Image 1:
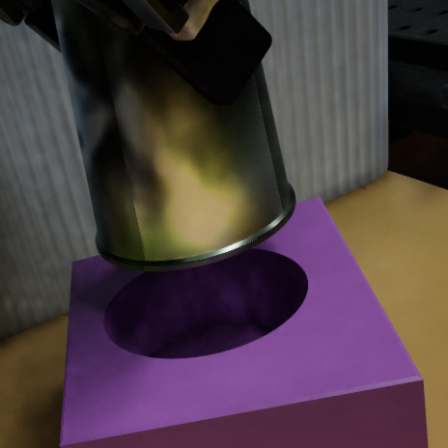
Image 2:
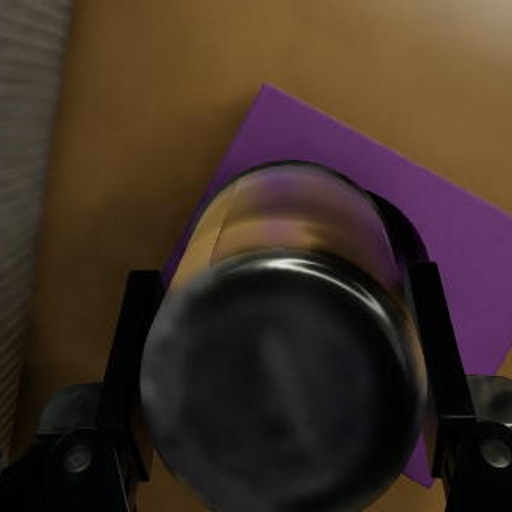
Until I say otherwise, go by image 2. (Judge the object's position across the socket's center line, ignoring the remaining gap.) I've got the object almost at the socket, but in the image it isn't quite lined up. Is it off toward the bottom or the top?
top
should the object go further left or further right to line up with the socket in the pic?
further right
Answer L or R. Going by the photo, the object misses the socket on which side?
L
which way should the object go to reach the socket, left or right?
right
